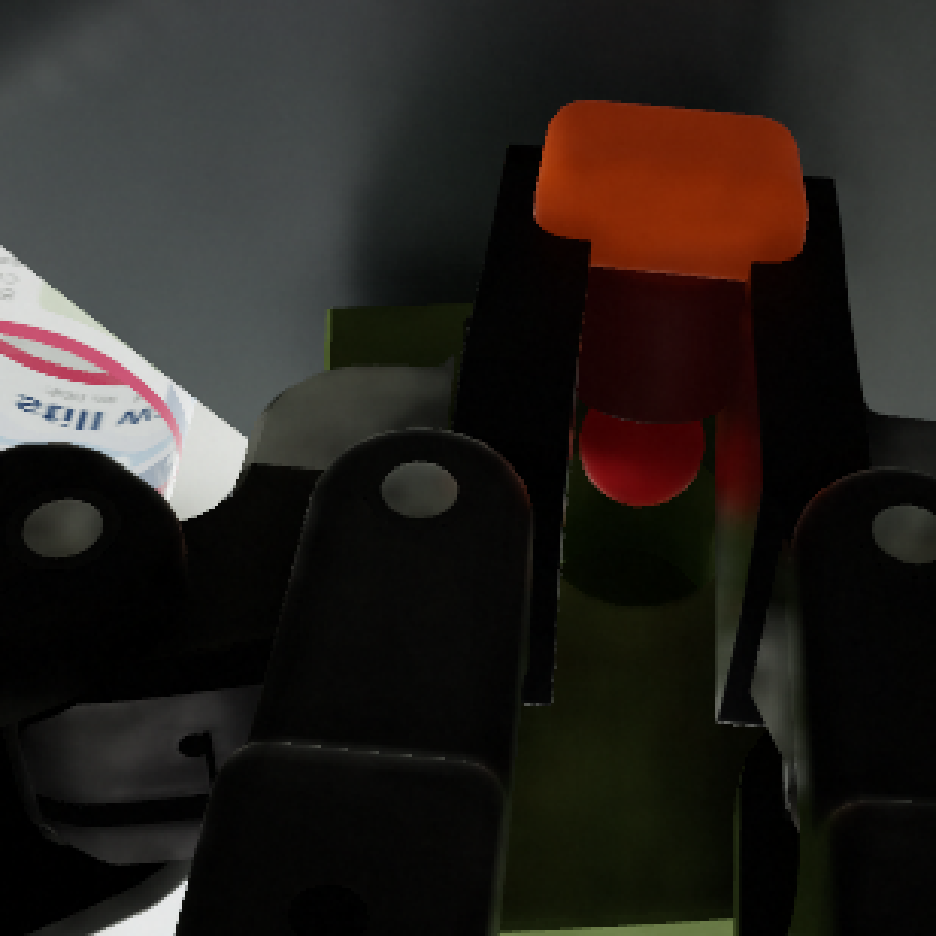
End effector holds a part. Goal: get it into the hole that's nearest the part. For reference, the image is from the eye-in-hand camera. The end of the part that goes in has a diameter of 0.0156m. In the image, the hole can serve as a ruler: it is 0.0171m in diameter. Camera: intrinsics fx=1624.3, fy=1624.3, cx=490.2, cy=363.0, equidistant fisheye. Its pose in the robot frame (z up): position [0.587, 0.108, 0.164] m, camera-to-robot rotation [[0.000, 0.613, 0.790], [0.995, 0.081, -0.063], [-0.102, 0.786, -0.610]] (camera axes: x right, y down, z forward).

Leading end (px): (635, 495)

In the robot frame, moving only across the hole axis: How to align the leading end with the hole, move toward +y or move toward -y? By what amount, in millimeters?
0 mm
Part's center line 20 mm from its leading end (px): (661, 274)
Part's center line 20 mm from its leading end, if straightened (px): (655, 339)

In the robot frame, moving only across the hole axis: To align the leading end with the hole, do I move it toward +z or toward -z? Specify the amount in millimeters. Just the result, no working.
3 mm -z

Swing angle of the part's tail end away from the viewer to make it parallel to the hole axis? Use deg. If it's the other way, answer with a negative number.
-21.9

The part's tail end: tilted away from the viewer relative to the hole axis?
Yes
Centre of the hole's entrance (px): (635, 520)

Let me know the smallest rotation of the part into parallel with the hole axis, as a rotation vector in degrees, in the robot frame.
[0, 22, 1]
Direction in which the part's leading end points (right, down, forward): [-0.05, 0.86, 0.51]
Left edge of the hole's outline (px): (536, 506)
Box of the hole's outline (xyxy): [535, 438, 733, 607]

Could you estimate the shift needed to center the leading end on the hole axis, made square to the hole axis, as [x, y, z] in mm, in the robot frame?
[0.0, 0.4, -2.9]

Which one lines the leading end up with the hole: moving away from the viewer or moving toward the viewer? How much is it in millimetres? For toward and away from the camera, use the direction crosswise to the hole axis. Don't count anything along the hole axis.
3 mm away

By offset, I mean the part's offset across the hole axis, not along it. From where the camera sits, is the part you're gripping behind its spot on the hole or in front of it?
In front
